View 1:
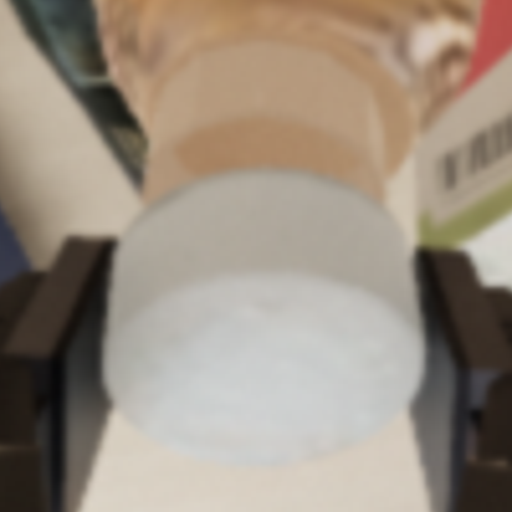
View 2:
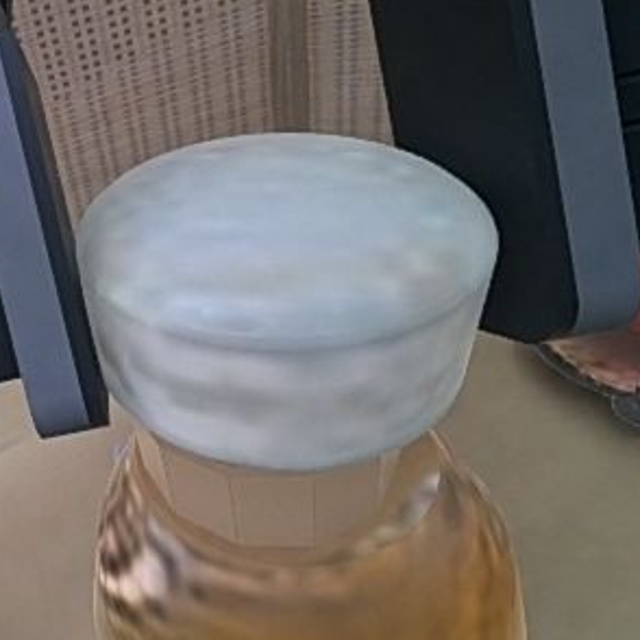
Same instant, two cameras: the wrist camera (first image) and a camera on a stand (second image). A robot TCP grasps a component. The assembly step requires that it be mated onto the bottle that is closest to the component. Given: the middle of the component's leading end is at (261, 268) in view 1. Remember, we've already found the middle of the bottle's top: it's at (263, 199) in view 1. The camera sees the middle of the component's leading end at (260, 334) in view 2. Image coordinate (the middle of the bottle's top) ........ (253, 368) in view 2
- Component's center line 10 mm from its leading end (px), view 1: (263, 333)
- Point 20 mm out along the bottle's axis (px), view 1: (253, 323)
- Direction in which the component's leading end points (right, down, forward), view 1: [-0.04, -0.59, 0.81]
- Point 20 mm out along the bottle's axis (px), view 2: (239, 238)
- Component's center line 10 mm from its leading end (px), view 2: (262, 262)
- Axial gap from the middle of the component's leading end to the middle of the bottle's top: 9 mm
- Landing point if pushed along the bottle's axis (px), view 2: (265, 387)
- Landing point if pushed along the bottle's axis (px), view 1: (265, 217)
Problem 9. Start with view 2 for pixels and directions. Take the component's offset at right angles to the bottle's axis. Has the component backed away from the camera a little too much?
No
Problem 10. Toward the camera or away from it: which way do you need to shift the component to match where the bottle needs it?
Away
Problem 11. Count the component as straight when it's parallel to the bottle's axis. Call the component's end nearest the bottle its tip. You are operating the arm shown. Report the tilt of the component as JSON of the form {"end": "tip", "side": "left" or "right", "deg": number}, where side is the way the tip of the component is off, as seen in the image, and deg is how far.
{"end": "tip", "side": "left", "deg": 5}
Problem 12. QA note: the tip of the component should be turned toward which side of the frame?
Right
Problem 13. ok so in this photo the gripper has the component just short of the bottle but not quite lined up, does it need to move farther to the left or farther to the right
farther to the left
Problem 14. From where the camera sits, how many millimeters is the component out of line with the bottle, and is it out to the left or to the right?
1 mm, to the right
